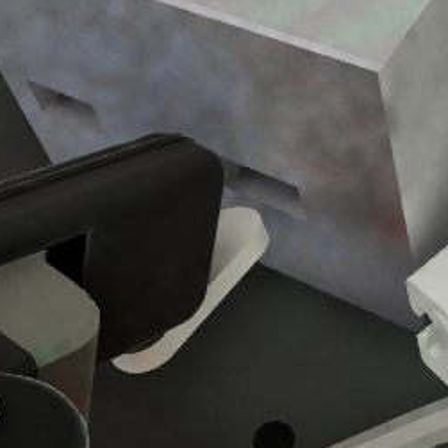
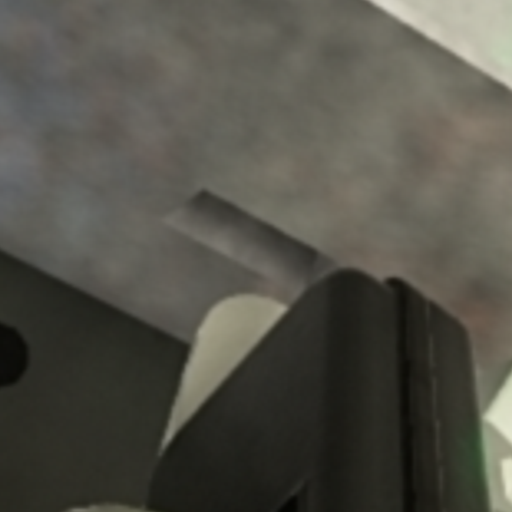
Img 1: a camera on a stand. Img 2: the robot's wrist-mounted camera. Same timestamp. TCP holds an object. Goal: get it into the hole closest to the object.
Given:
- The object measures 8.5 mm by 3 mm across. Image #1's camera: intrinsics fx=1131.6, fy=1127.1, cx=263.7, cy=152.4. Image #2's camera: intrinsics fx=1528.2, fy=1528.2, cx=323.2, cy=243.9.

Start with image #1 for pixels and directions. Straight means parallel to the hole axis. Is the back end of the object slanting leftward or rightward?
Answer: It slants leftward.
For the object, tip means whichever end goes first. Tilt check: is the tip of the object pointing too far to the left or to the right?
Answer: right
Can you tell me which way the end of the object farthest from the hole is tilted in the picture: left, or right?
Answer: Left
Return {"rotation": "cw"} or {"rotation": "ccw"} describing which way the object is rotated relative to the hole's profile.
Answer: {"rotation": "ccw"}
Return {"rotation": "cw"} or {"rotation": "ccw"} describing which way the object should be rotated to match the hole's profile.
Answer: {"rotation": "cw"}
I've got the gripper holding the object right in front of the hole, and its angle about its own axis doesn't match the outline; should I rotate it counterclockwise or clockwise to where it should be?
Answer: Rotate it 15° clockwise.
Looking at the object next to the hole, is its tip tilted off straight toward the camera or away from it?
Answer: Its tip is tilted off away from the camera.
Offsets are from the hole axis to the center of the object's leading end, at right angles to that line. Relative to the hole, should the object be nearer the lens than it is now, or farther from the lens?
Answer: Farther
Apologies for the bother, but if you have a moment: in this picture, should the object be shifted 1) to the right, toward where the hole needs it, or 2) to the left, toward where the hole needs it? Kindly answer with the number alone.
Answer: 2
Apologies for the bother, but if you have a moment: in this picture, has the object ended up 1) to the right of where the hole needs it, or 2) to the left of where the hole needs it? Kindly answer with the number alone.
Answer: 1
